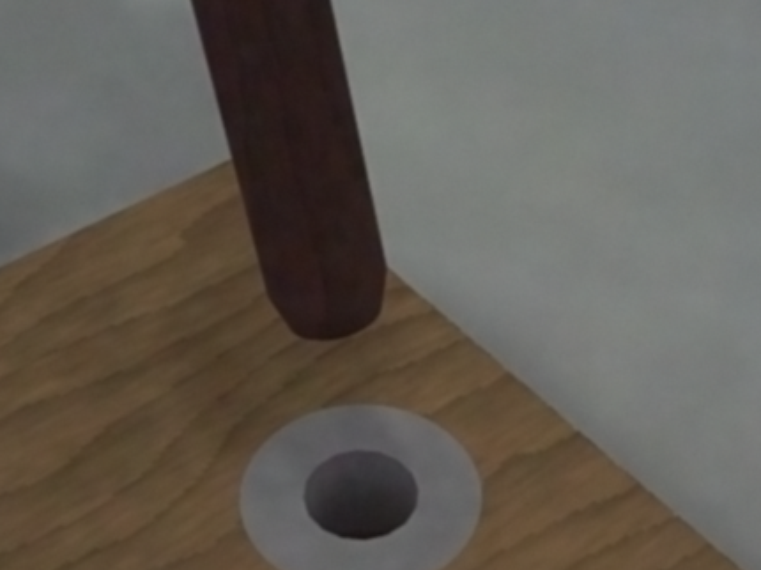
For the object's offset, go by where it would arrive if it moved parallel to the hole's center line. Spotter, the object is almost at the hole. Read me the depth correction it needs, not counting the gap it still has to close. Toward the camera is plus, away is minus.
+2.0 mm
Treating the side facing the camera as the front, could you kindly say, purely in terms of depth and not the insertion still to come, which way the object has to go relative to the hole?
Toward the front
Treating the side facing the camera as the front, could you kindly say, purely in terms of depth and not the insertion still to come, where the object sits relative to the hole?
Behind it
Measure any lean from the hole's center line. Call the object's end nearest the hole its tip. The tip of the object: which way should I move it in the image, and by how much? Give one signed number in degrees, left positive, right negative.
10°
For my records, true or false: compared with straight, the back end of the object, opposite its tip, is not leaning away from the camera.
False
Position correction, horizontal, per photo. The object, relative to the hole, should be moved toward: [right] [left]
Right
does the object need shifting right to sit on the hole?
yes
